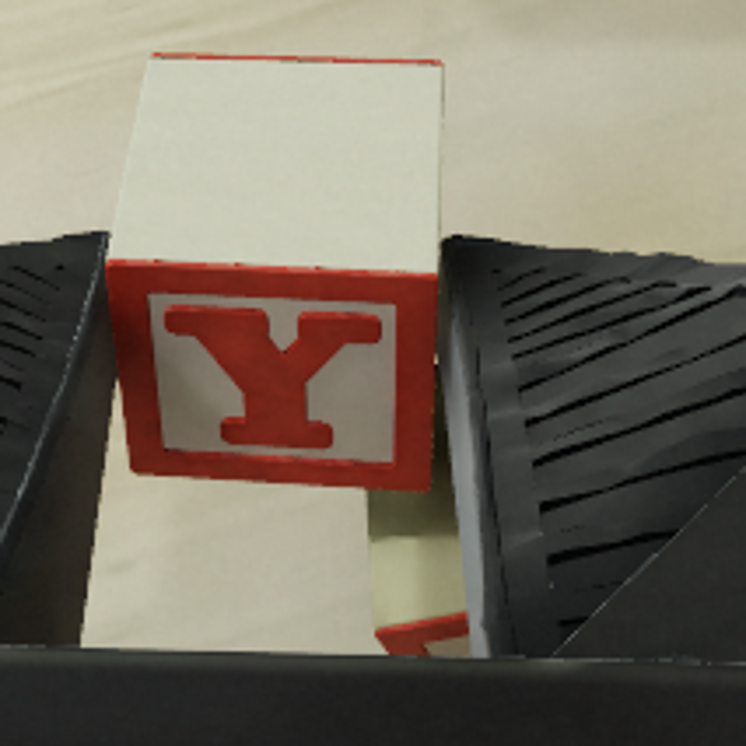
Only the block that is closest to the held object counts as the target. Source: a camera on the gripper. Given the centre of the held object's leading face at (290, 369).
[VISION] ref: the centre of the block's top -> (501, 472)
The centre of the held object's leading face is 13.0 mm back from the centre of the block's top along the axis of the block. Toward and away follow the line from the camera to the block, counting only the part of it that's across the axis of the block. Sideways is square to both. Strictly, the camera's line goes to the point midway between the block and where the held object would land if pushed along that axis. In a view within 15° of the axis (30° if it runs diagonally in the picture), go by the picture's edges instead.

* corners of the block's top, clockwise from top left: (356, 381), (624, 316), (670, 580), (371, 637)
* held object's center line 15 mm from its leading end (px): (286, 264)
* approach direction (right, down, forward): [0.44, 0.62, 0.65]
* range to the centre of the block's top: 20.1 cm
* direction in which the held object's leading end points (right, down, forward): [0.08, 0.76, 0.65]
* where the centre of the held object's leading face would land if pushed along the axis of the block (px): (337, 434)
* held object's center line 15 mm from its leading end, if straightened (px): (230, 286)
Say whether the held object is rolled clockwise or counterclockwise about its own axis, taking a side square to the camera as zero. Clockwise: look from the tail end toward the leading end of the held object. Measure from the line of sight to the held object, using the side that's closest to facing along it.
clockwise
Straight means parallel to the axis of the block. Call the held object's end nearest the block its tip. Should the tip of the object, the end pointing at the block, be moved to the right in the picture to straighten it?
Yes
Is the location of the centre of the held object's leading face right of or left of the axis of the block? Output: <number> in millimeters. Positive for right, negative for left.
-11.8
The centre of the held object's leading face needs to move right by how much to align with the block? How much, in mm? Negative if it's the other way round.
+11.8
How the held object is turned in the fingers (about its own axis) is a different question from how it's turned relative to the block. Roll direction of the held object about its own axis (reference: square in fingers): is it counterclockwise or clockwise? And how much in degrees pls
4.3° clockwise
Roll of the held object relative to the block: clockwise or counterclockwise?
clockwise
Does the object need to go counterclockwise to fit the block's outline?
Yes
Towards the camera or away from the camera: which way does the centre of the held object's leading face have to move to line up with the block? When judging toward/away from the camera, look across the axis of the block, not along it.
towards
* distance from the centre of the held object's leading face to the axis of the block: 19.5 mm
